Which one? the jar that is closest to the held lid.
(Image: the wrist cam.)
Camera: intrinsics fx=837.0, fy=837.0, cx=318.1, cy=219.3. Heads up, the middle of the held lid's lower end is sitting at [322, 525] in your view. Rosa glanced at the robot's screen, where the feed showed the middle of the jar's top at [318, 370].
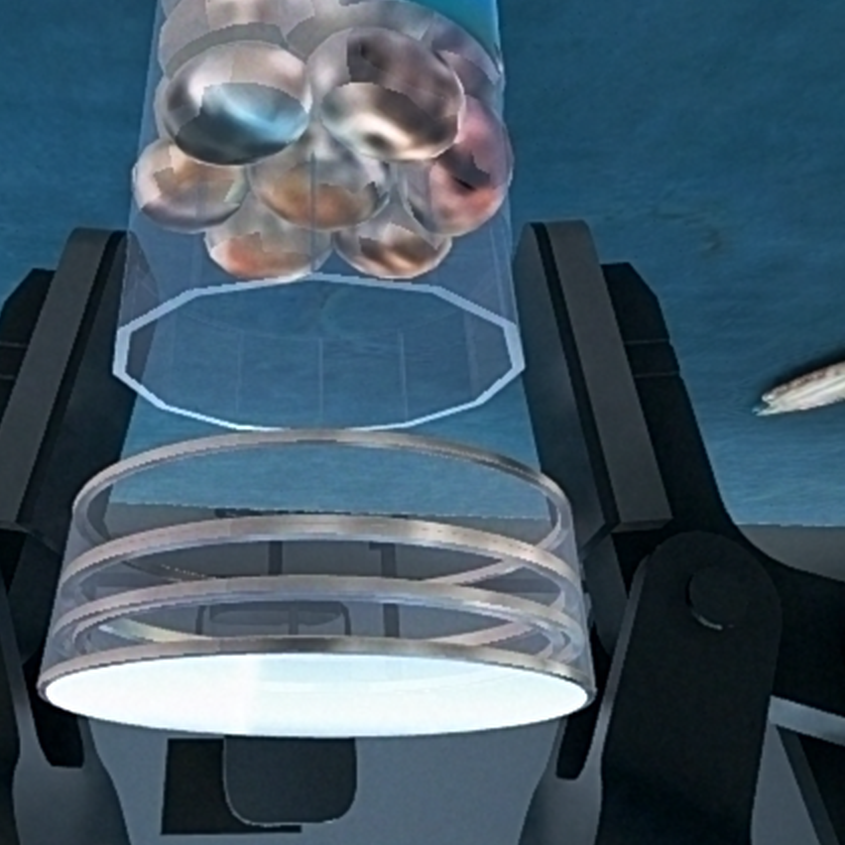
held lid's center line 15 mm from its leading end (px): [321, 673]
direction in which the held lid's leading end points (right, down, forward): [0.01, -0.79, 0.61]
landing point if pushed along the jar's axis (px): [321, 385]
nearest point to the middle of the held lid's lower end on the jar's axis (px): [319, 515]

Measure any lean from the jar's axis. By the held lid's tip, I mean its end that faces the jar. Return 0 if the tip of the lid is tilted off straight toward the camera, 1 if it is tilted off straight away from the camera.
1

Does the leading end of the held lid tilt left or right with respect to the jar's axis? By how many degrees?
right, 1°

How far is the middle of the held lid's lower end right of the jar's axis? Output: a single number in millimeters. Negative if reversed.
0.3

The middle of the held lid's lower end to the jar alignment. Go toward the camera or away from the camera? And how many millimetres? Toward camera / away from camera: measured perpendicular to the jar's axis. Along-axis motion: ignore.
toward, 4.9 mm

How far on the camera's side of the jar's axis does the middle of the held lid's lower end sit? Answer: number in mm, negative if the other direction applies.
-4.9
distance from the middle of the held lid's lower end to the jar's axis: 4.9 mm
